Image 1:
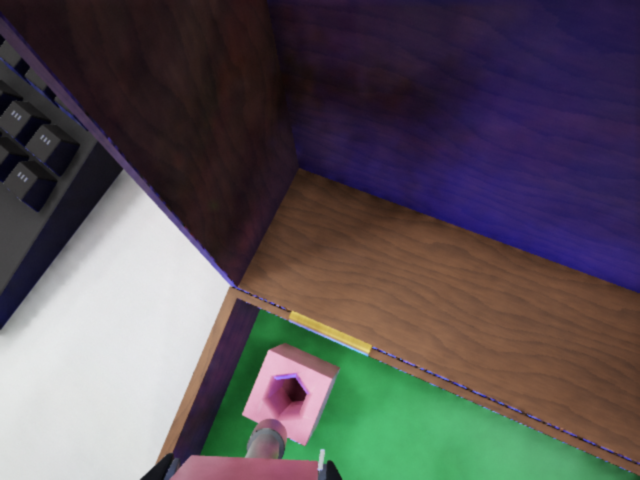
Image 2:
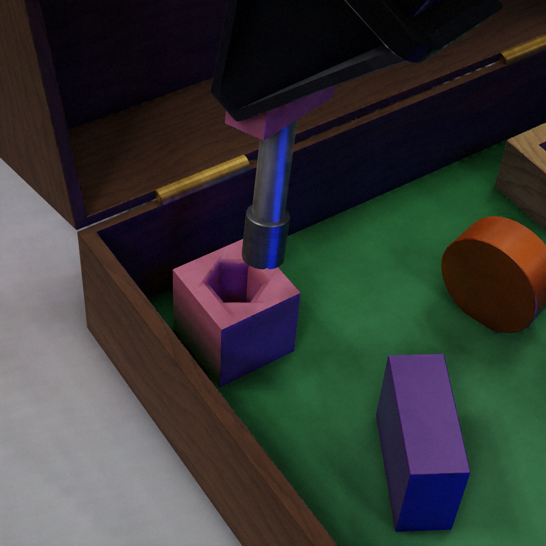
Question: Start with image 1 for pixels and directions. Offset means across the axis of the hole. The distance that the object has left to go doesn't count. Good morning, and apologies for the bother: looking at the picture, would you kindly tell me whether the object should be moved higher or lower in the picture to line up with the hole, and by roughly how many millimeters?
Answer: Higher, by 9.0 mm
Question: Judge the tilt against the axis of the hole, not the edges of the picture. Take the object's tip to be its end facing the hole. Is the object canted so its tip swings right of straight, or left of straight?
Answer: Left
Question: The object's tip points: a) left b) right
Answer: a
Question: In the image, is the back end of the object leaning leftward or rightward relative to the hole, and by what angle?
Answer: Rightward, 10°
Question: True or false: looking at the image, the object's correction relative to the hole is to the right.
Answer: True
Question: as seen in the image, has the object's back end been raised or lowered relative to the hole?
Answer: it's been raised.
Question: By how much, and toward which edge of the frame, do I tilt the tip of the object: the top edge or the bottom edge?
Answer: 3° toward the top edge
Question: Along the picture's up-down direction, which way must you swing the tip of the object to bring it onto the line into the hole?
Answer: Upward
